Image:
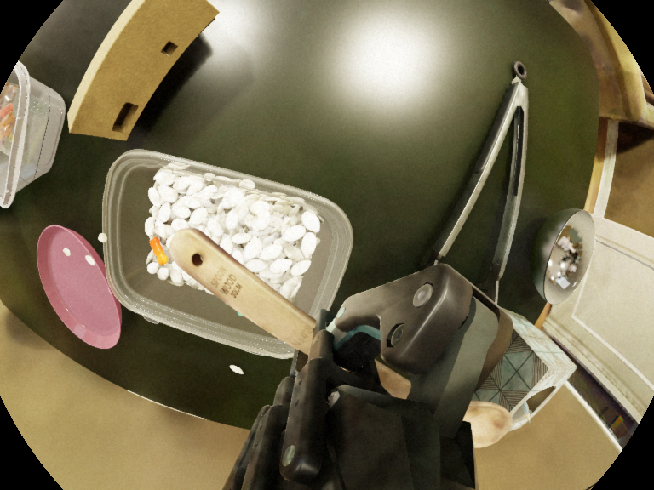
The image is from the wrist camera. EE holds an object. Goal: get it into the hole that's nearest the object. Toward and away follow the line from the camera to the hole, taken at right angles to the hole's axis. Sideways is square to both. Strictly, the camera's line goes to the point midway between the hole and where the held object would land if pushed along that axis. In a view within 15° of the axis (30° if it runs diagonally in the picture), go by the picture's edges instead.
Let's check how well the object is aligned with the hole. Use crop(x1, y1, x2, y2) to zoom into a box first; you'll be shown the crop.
crop(0, 40, 370, 410)
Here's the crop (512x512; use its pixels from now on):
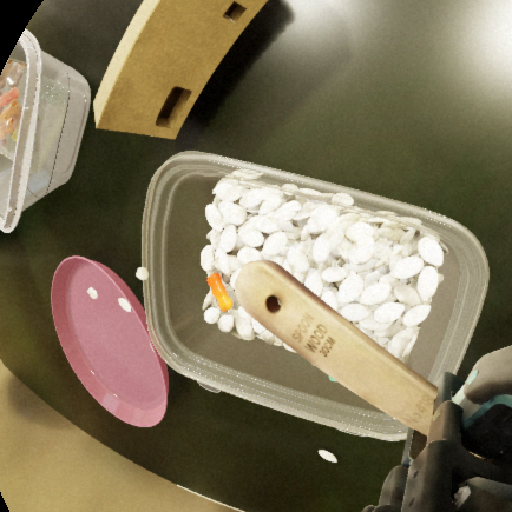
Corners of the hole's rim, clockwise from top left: (173, 85), (193, 91), (172, 128), (153, 125)
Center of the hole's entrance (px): (172, 107)
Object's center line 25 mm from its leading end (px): (286, 309)

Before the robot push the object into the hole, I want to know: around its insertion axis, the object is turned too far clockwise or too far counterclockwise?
Too far clockwise

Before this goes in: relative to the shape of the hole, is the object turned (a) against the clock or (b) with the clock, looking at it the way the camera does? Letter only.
b
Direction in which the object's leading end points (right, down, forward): [-0.81, -0.58, -0.06]
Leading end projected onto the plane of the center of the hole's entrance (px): (162, 111)

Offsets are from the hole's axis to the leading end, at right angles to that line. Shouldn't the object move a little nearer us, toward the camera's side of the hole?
No
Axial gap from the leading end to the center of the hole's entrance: 125.3 mm

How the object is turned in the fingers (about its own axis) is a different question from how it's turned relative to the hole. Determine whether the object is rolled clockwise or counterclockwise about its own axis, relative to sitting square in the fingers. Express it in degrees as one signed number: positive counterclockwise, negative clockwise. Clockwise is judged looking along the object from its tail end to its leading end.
2
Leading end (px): (243, 272)
